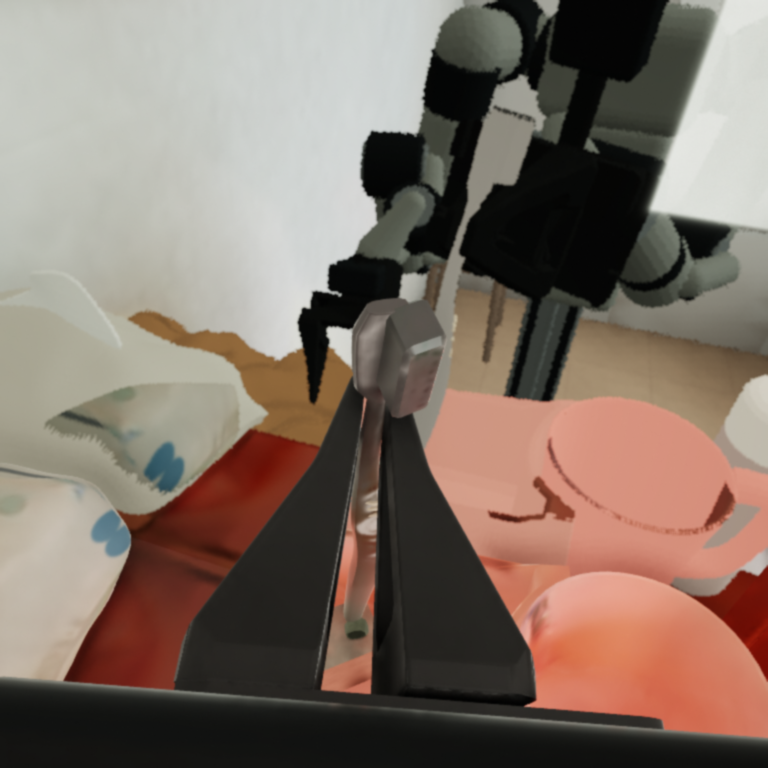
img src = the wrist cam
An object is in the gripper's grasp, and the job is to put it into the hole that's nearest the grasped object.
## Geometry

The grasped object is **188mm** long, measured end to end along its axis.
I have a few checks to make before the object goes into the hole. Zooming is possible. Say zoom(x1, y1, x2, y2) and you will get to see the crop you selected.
zoom(290, 550, 390, 650)
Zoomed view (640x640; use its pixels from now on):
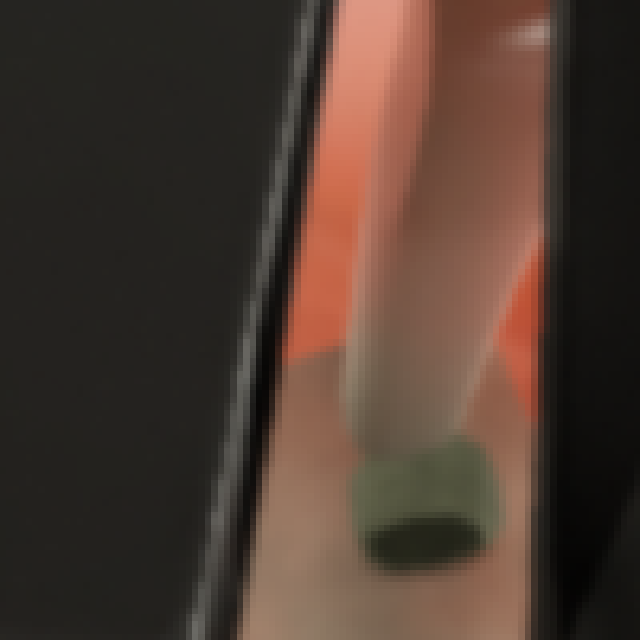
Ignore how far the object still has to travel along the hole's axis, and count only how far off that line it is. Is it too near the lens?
No
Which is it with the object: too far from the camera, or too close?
Too far from the camera, 3.3 mm.
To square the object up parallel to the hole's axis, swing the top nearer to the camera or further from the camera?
further
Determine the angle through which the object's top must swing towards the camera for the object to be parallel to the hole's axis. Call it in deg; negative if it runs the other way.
-12.3
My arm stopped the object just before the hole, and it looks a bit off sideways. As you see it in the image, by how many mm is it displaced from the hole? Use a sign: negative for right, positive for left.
+1.9 mm
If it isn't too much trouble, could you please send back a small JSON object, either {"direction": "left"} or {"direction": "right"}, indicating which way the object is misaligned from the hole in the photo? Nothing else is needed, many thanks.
{"direction": "left"}
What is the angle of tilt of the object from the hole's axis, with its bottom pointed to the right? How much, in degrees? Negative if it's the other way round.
-2.6
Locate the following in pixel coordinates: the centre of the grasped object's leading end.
(401, 406)
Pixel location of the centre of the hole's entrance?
(426, 502)
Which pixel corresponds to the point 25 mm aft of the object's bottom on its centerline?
(422, 289)
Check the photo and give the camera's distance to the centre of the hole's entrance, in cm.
28.2 cm
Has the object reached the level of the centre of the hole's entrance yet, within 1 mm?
no
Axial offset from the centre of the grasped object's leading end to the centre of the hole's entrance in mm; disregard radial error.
6.9 mm
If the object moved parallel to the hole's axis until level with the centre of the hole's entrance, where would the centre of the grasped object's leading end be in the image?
(400, 456)
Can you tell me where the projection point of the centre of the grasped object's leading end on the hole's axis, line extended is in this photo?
(428, 452)
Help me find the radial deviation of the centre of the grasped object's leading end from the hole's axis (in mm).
3.8 mm
